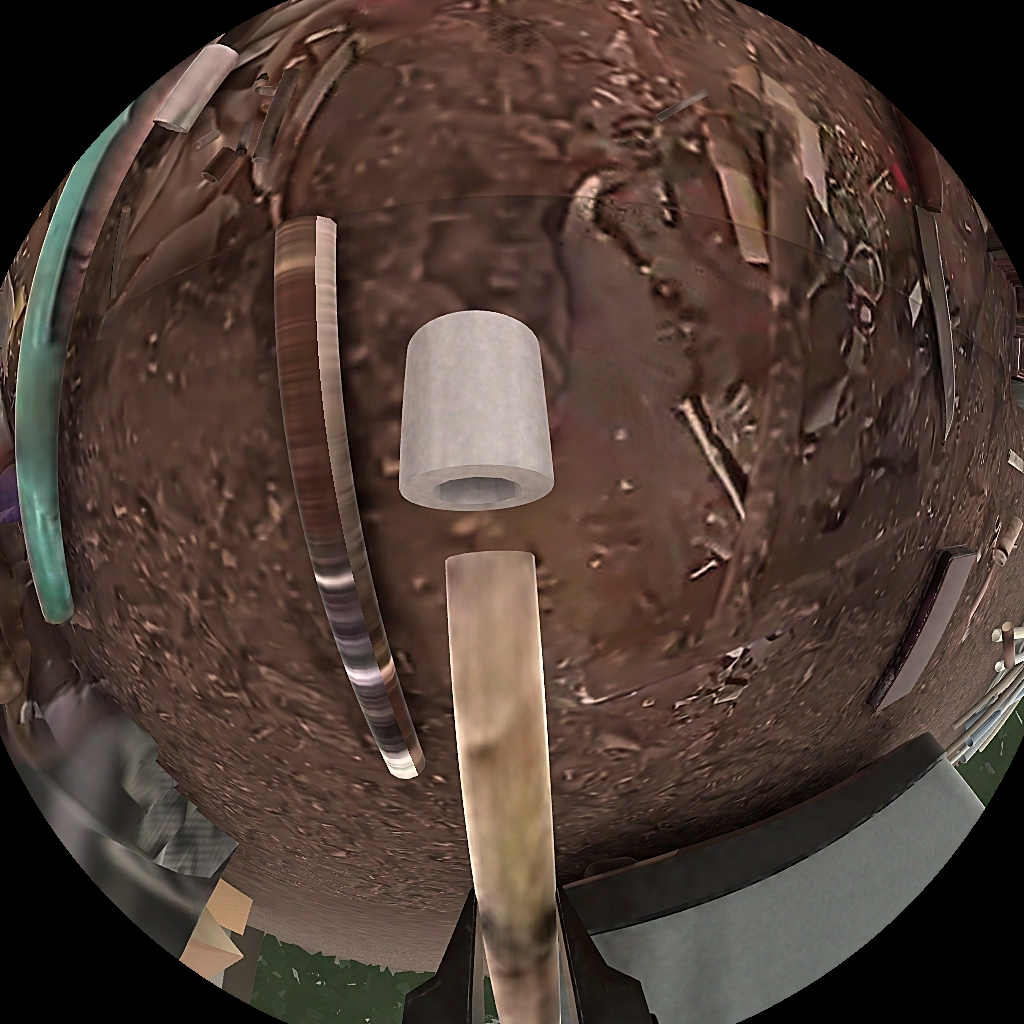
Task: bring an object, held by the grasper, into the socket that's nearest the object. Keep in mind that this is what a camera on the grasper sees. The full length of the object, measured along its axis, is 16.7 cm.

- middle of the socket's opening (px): (476, 492)
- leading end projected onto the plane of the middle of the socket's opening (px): (486, 492)
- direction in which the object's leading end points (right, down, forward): [-0.07, -0.96, 0.27]
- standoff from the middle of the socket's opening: 14.3 mm
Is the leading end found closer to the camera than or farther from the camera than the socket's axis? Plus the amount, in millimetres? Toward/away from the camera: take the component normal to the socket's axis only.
farther, 0.4 mm
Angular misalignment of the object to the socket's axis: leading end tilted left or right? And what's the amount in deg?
0°
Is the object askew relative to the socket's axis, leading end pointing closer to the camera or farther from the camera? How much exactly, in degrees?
farther, 2°
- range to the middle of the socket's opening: 8.2 cm
